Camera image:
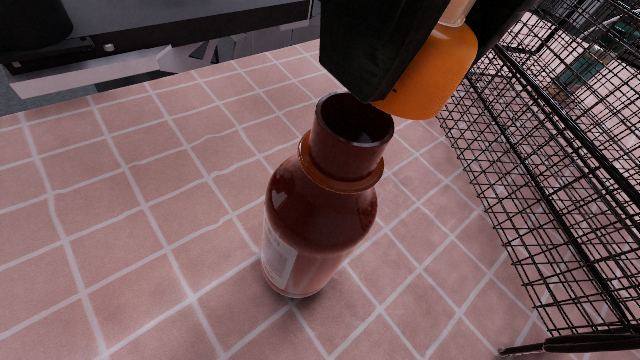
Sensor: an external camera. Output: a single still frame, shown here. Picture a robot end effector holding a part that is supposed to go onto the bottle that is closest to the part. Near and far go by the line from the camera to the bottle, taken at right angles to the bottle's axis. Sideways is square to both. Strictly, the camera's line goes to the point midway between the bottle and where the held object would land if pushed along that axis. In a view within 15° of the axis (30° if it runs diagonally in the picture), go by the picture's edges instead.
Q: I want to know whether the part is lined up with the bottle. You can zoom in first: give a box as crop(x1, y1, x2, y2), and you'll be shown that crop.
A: crop(280, 0, 500, 220)
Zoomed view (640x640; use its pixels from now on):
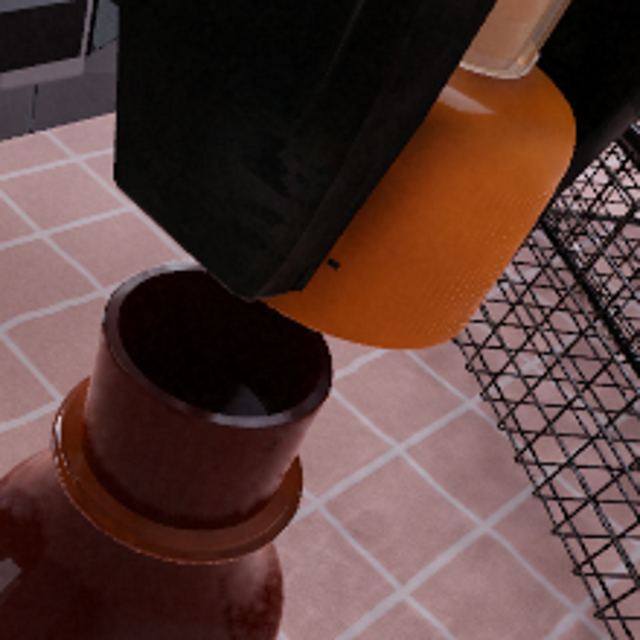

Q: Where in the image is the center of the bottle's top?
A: (221,338)

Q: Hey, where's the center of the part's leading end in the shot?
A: (330,251)

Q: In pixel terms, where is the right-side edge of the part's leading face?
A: (467,315)

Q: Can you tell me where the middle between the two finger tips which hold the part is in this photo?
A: (337,217)

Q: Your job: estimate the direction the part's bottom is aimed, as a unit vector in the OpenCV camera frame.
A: [-0.27, 0.59, 0.76]

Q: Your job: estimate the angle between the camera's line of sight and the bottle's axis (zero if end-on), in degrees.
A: 52°

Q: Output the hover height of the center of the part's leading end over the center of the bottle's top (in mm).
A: 5 mm

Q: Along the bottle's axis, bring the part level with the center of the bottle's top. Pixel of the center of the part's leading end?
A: (311,292)

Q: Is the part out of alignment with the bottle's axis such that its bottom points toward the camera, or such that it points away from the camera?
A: toward

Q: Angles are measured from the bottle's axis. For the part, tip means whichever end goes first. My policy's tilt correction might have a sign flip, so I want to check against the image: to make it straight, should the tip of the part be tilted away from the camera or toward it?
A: The tip should be tilted away from the camera.

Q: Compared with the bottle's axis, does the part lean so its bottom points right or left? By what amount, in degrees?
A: left, 3°

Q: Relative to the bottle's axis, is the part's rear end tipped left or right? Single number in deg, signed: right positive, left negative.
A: 3

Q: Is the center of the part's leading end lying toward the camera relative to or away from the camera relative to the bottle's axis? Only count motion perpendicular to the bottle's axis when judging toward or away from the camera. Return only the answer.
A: away

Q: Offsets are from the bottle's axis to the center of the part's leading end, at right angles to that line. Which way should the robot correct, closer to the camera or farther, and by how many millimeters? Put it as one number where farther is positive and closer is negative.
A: -14 mm
